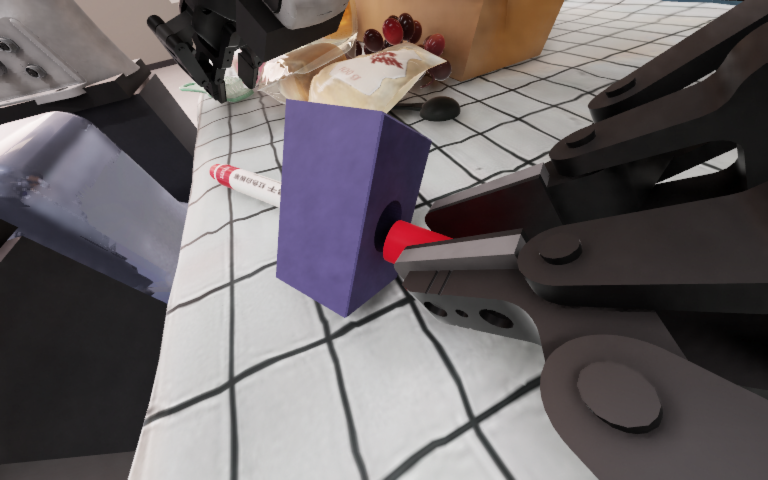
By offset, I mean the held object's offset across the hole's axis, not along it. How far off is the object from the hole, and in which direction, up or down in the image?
4.1 mm down

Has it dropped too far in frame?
Yes

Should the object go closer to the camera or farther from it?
Closer

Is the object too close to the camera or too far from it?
Too far
